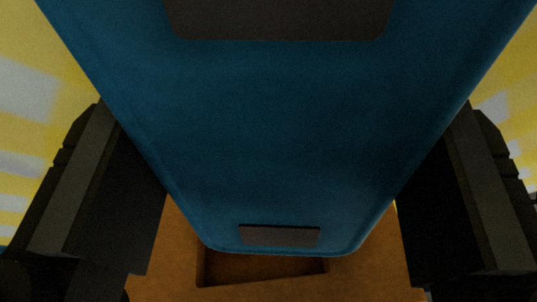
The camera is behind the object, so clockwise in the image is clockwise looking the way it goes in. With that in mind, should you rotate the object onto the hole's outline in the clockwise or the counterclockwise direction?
Rotate it in the counterclockwise direction.
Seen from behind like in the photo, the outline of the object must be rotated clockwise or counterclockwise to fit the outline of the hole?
counterclockwise
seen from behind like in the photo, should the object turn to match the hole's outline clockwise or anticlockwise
anticlockwise
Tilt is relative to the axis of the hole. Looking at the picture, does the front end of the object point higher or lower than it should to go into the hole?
lower
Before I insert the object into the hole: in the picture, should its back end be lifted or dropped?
Dropped
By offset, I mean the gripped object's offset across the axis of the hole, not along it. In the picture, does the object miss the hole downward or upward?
It misses upward in the picture.
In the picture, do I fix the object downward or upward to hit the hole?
Fix it downward in the picture.
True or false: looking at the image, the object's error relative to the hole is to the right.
True
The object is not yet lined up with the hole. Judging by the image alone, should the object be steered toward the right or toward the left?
Toward the left
